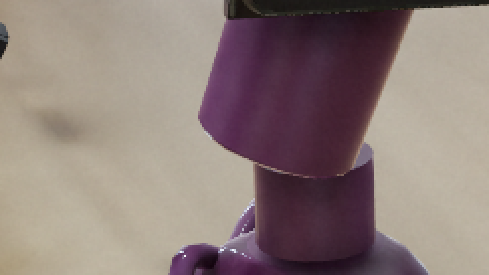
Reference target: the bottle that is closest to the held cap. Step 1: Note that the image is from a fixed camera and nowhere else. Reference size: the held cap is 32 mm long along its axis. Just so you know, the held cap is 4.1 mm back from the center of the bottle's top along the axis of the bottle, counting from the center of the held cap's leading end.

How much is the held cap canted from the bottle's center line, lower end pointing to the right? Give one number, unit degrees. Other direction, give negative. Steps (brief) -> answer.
Lower end at (273, 145)
10 mm back along its center line: (307, 47)
If it were straight, that would be at (270, 43)
The difference has a component of 36.8 px to the right
At about 10.87 px/mm, that's 36.8 / 10.87 = 3.4 mm
Its top leans asin(3.4 / 10) = 20° that way, so its lower end points to the left
Answer: -20
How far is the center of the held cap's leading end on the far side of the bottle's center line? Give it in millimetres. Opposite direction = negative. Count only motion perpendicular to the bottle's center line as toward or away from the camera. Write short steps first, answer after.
Lower end at (273, 145), bottle at (312, 153)
Gap along the axis ≈ 4.1 mm
Pushed straight on, it lands at (275, 187)
Its miss has a component of 31.9 px nearer to the camera
Scale that way ≈ 3.76 px/mm
Offset = 31.9 / 3.76 = 8.5 mm
Answer: -8.5
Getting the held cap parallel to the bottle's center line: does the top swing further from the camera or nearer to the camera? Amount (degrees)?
Nearer, 1°
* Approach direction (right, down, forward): [0.01, 0.96, 0.29]
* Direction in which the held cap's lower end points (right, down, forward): [-0.33, 0.92, 0.22]
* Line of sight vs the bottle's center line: 70°
